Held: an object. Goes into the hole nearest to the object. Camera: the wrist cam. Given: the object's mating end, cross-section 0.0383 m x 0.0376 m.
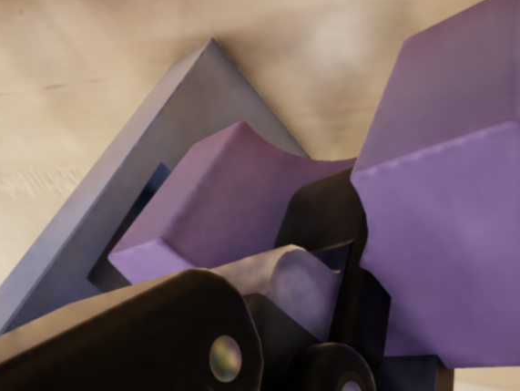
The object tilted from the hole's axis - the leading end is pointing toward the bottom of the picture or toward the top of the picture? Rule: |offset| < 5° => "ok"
ok
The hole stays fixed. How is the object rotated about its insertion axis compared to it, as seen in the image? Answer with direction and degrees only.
clockwise 5 degrees
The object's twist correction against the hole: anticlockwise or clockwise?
The twist correction is anticlockwise.
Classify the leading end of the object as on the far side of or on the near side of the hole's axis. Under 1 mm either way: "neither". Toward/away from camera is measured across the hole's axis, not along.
near side
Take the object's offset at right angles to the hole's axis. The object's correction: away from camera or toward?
Away from the camera.
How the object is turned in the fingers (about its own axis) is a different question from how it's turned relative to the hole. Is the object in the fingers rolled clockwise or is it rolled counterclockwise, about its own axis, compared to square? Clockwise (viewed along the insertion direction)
clockwise
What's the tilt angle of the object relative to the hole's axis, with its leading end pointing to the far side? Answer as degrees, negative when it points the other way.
0
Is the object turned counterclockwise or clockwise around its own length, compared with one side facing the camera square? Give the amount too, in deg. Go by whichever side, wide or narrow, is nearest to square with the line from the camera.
counterclockwise, 35°
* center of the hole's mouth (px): (178, 261)
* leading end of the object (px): (204, 253)
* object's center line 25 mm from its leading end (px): (287, 231)
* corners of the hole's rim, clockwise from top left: (161, 161), (247, 249), (196, 370), (85, 277)
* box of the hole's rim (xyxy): [85, 161, 247, 370]
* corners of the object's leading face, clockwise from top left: (191, 144), (278, 250), (219, 376), (102, 257)
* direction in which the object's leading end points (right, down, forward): [-0.69, 0.28, 0.67]
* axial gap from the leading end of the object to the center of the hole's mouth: 16.4 mm
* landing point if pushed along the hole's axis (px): (160, 264)
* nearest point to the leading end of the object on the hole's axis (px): (221, 250)
